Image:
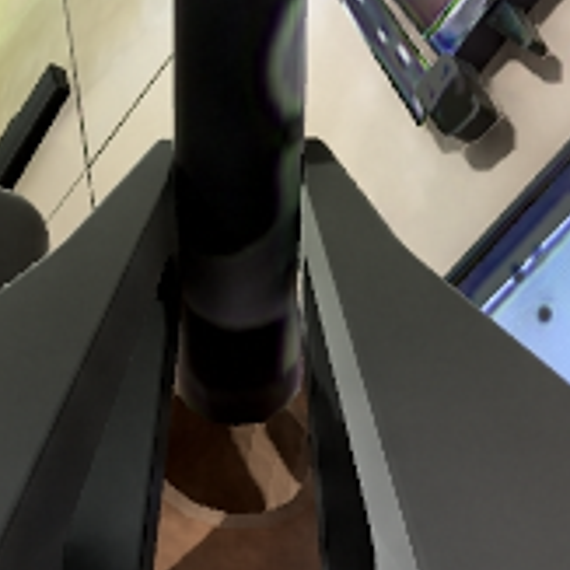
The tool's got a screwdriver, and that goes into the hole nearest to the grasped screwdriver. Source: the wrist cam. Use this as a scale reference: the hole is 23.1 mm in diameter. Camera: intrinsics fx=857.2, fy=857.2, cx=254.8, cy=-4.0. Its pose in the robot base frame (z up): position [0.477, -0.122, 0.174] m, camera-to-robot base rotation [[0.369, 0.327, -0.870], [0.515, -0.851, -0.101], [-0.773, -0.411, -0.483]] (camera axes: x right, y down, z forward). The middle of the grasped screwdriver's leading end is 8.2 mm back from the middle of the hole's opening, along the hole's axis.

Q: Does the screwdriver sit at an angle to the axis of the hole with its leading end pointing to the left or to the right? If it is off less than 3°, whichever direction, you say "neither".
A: Right

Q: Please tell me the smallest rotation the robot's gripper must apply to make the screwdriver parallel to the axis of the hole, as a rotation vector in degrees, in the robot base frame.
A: [-12, -2, 4]

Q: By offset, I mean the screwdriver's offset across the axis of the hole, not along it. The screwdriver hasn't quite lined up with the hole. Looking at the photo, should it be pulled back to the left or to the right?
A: It should be pulled back to the right.

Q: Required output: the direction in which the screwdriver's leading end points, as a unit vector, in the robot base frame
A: [-0.07, -0.82, -0.57]

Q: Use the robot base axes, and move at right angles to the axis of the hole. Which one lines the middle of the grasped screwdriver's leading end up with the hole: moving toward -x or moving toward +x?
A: +x

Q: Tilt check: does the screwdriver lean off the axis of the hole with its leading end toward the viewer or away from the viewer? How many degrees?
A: Away, 9°

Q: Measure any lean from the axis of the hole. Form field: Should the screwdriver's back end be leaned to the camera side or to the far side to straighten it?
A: The back end should be leaned 9° to the far side.

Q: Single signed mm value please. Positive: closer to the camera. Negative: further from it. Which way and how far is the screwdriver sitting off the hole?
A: -3.7

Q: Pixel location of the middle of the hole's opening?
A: [231, 443]

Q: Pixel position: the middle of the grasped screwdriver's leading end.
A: [238, 377]

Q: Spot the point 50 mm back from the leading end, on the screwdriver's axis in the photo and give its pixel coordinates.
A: [238, 77]

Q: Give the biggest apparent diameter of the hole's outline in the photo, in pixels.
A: 164 px

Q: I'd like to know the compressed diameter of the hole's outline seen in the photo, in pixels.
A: 126 px

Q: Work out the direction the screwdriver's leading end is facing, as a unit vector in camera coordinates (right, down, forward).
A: [-0.01, 0.91, 0.42]

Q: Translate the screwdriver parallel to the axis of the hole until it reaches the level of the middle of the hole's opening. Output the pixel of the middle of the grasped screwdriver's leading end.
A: [229, 422]

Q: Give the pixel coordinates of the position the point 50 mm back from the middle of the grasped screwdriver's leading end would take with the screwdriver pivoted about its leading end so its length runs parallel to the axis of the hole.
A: [302, 58]

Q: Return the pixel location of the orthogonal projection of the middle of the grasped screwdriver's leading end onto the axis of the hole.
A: [240, 396]
